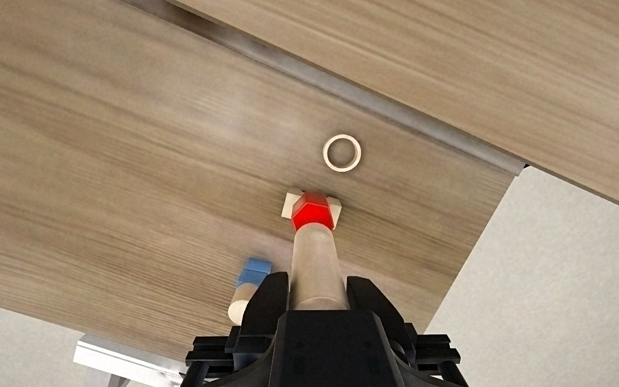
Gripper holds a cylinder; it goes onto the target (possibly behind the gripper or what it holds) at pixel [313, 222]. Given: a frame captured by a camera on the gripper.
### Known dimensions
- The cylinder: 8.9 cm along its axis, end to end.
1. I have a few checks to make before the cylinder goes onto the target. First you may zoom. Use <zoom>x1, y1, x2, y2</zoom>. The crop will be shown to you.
<zoom>210, 140, 430, 360</zoom>
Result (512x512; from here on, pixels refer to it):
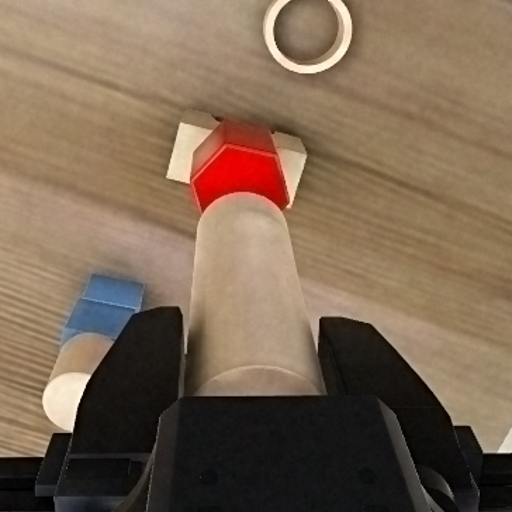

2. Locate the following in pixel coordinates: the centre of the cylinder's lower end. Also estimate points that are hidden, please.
(242, 232)

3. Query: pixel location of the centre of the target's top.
(240, 192)

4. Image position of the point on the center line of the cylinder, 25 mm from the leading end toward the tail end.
(245, 270)

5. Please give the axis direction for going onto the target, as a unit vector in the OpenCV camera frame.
[-0.02, -0.26, 0.97]

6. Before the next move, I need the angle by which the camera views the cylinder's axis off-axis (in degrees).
25

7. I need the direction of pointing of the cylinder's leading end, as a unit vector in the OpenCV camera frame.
[-0.02, -0.26, 0.96]

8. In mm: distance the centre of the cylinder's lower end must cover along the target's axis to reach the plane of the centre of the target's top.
47.5 mm

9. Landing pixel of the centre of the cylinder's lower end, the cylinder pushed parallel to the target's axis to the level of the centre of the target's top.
(238, 182)

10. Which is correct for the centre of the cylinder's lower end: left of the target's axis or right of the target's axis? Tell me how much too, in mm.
0.4 mm left

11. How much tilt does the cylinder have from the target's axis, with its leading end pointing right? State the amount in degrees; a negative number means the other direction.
0

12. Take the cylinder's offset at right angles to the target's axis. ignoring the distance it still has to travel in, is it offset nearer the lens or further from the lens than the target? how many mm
nearer the lens, 4.3 mm

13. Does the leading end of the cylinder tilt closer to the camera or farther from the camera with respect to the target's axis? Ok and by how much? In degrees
0 deg
